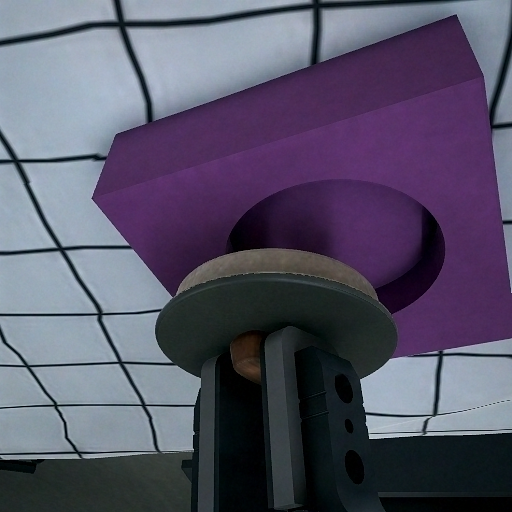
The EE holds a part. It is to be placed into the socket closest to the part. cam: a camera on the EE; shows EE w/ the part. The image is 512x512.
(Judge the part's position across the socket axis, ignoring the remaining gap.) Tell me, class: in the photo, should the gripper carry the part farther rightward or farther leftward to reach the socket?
It should carry it farther rightward.

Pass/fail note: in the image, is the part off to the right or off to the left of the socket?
Off to the left

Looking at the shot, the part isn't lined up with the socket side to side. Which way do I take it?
Right

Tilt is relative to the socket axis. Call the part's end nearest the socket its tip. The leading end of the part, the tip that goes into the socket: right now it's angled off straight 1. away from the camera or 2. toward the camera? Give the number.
2

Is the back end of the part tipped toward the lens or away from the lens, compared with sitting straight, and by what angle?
Away from the lens, 6°

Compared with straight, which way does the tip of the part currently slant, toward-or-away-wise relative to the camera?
Toward the camera

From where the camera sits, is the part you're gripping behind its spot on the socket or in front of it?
In front

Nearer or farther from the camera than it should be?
nearer

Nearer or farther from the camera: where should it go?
farther
